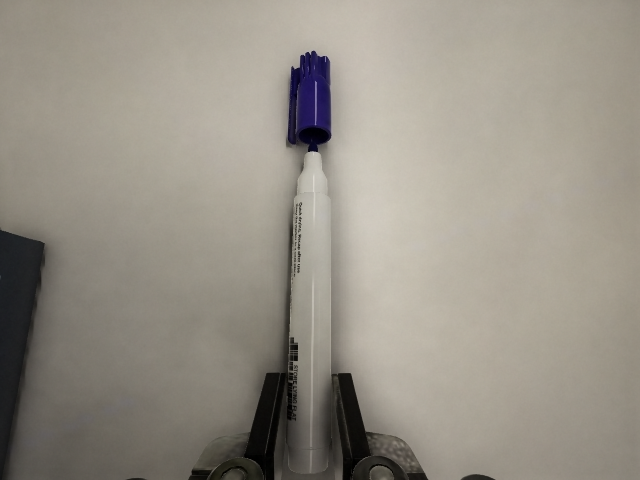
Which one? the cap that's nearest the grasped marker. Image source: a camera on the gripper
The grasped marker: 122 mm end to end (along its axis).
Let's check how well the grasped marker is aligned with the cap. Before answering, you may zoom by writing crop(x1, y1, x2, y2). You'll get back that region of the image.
crop(250, 120, 350, 220)
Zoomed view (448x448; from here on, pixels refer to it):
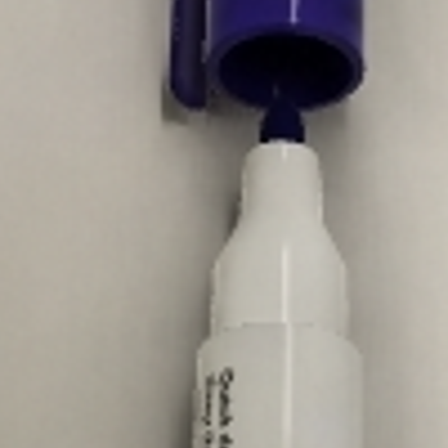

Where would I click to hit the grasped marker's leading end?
(283, 97)

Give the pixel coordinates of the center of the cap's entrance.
(285, 72)

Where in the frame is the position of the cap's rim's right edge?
(353, 73)

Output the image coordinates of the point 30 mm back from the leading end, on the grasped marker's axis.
(278, 374)

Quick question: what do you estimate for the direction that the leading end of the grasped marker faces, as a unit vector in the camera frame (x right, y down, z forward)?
[0.01, -0.95, 0.32]

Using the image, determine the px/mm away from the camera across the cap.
5.7

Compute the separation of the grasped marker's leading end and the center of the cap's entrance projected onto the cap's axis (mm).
2 mm

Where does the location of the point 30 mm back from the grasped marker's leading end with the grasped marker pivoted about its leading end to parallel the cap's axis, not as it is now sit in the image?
(280, 385)

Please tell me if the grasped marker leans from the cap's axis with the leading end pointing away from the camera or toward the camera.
away

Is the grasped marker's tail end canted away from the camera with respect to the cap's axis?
no

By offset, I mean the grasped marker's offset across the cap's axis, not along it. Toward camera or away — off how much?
2 mm away from the camera.

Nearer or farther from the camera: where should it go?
nearer
